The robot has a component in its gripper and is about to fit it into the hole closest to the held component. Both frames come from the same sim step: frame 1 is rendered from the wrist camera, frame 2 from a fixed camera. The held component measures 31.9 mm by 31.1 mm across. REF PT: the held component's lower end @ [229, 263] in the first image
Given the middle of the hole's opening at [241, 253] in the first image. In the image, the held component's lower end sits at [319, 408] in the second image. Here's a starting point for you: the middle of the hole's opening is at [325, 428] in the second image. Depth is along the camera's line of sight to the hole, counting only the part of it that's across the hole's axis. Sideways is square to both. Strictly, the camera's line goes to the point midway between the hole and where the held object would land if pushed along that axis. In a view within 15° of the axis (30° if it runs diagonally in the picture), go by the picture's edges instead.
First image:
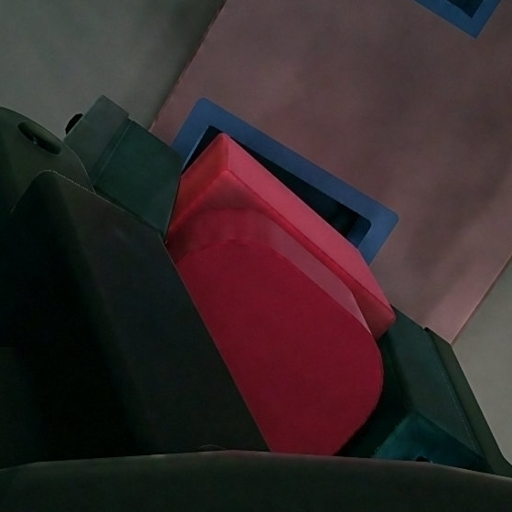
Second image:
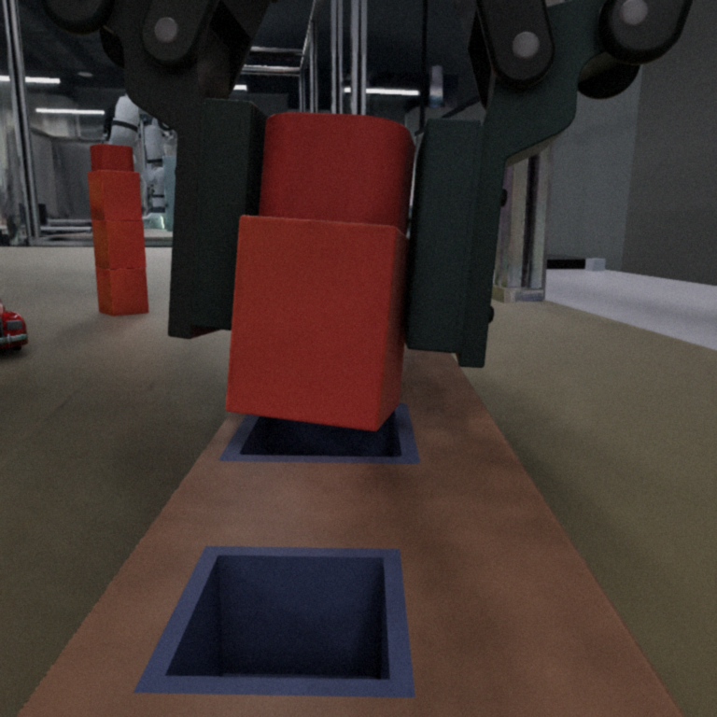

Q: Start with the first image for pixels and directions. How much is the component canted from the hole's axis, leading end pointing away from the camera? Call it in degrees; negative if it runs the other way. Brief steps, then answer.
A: Leading end at [229, 263]
50 mm back along its center line: [236, 359]
If it were straight, that would be at [183, 383]
The difference has a component of 38.5 px nearer to the camera
At about 7.54 px/mm, that's 38.5 / 7.54 = 5.1 mm
Its rear end leans asin(5.1 / 50) = 6° that way, so its leading end points further from the camera
Final answer: 6
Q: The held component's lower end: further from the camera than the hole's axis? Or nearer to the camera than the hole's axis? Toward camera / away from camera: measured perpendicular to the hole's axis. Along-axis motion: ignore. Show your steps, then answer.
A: The first image: leading end at [229, 263], hole at [241, 253]
The second image: leading end at [319, 408], hole at [325, 428]
Let g be the gap along the axis, d the offset away from the first image's camera, and s the offset to the right in the first image
s ≈ -1.4 mm
In the first image it looks 2.2 mm out along the axis: 0.3 g + 0.95 d + 0.01 s = 2.2
In the second image it looks 4.4 mm out along the axis: 0.94 g - 0.33 d + 0.04 s = 4.4
Solving: g = 5.0 mm, d = 0.8 mm
Final answer: further
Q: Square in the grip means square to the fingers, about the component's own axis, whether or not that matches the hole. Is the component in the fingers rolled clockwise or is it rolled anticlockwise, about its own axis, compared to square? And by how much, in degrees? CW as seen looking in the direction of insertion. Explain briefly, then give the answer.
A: Across its leading end, its midline runs from [165, 333] to [293, 192]
Square in the fingers, that would run from [172, 338] to [286, 187]
So it's rolled about 5° clockwise
Final answer: 5° clockwise
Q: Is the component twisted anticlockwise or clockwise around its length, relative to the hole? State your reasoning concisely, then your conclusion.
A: Across its leading end, its midline runs from [165, 333] to [293, 192]
Matched to the hole, that would run from [180, 343] to [278, 181]
So it's rolled about 11° clockwise
Final answer: clockwise
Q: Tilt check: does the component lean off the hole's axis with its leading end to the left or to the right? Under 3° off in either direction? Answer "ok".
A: left
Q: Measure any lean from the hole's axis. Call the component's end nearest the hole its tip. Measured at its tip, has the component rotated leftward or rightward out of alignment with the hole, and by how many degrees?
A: Leftward, 6°
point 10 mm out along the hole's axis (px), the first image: [235, 271]
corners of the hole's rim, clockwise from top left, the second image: [265, 405], [394, 407], [402, 457], [238, 454]
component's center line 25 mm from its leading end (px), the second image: [329, 294]
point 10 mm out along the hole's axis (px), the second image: [325, 384]
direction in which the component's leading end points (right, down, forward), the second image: [-0.09, 0.99, 0.10]
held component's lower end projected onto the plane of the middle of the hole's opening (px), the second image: [319, 429]
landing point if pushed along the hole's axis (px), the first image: [232, 255]
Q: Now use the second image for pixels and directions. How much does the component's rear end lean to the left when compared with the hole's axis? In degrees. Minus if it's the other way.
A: -5
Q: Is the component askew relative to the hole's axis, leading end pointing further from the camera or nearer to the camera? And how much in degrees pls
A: 7° nearer
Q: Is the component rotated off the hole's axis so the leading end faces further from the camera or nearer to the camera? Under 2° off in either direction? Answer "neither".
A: nearer
